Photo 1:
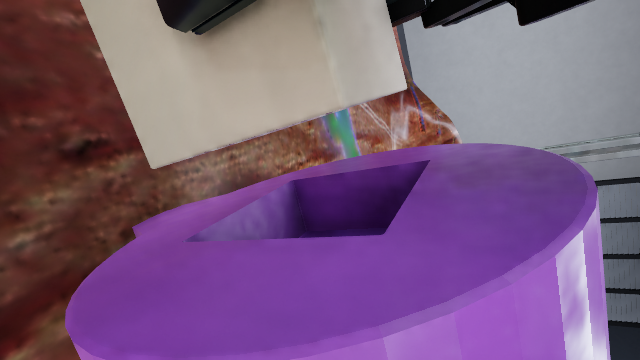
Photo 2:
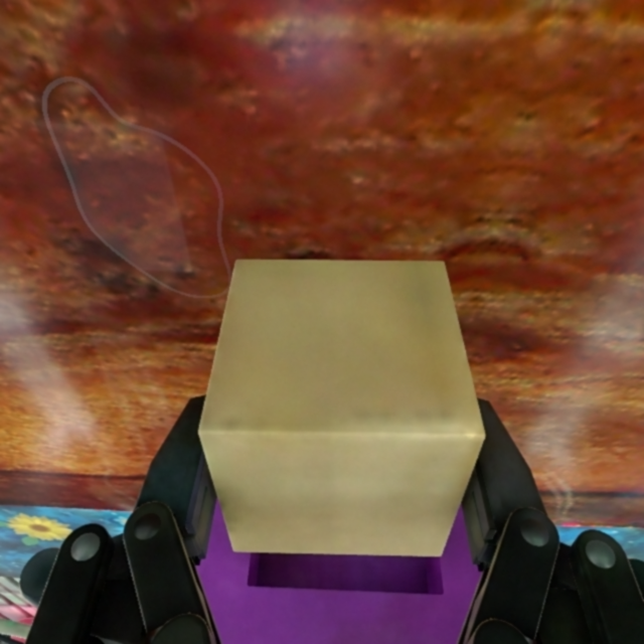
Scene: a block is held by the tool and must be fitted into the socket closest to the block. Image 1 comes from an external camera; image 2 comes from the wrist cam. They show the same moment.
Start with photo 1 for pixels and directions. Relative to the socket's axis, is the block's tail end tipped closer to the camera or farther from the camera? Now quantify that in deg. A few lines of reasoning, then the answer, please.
If it were straight, the block would be seen about 89° from end-on
It's seen about 90° from end-on
Its tail end leans 90 - 89 = 1° farther from the camera, so its leading end points closer to the camera
Final answer: 1° farther

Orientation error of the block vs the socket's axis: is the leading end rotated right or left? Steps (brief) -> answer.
Leading end at (294, 125)
30 mm back along its center line: (261, 24)
If it were straight, that would be at (266, 22)
The difference has a component of 5.6 px left
At about 3.47 px/mm, that's 5.6 / 3.47 = 1.6 mm
Its tail end leans asin(1.6 / 30) = 3° that way, so its leading end points right
Final answer: right

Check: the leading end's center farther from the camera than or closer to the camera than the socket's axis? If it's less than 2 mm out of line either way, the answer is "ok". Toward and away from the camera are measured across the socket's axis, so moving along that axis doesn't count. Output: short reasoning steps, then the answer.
Photo 1: leading end at (294, 125), socket at (319, 196)
Photo 2: leading end at (336, 463), socket at (345, 497)
Let g be the gap along the axis, d the offset away from photo 1's camera, and s the offset to the right in photo 1
s ≈ -2.0 mm
In photo 1 it looks 23.1 mm out along the axis: 0.97 g + 0.25 d = 23.1
In photo 2 it looks -3.9 mm across the axis (right is positive): 0.8 d + 0.6 s = -3.9
Solving: g = 24.7 mm, d = -3.4 mm
Final answer: closer
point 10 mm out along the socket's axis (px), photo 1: (311, 167)
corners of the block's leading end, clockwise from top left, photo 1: (150, 170), (344, 107), (408, 89), (273, 132)
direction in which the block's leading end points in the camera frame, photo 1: [0.30, 0.94, 0.18]
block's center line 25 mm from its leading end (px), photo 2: (337, 417)
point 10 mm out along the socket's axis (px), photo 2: (346, 484)
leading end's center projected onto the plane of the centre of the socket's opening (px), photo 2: (334, 496)
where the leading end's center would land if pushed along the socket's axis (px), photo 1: (314, 200)

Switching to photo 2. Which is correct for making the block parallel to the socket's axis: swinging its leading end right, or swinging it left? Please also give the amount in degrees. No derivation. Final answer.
1° left
